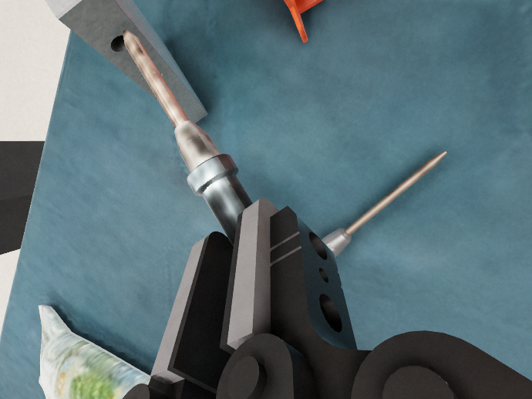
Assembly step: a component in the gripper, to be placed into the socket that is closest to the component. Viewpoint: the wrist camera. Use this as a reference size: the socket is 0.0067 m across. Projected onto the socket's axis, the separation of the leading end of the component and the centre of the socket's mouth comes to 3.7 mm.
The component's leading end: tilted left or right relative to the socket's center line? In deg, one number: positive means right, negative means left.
1
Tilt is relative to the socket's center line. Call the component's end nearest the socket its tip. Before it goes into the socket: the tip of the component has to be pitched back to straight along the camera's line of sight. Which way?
Toward the lens
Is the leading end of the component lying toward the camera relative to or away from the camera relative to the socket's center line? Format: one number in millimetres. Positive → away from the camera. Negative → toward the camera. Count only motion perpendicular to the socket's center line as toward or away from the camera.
-8
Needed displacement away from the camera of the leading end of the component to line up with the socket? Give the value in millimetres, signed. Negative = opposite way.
8
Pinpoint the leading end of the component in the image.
(126,32)
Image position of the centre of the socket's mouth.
(120,43)
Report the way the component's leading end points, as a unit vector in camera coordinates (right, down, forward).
[-0.52, -0.85, 0.09]
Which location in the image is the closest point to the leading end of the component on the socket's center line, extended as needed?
(126,53)
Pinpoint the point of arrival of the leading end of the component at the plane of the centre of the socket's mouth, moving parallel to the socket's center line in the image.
(119,21)
